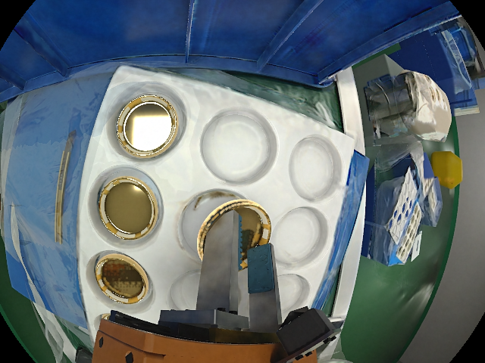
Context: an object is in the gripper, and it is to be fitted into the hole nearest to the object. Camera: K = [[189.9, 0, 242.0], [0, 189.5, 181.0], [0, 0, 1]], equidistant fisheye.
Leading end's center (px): (233, 235)
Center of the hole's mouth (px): (220, 229)
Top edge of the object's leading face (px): (237, 199)
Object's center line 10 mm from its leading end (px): (239, 241)
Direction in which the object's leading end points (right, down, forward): [-0.52, -0.22, 0.82]
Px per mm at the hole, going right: 1.0
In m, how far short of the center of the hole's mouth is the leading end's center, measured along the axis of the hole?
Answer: Hard to tell from this far: roughly 0.0290 to 0.0490 m. A closer look would settle it.
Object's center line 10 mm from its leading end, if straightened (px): (236, 239)
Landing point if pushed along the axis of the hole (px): (225, 225)
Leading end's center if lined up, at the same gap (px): (227, 240)
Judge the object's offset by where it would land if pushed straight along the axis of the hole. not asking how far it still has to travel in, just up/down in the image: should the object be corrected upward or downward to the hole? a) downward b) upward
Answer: a
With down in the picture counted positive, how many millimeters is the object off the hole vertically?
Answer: -4.1 mm
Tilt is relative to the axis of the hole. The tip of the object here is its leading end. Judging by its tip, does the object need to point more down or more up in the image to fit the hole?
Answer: down
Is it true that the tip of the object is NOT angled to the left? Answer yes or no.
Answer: no
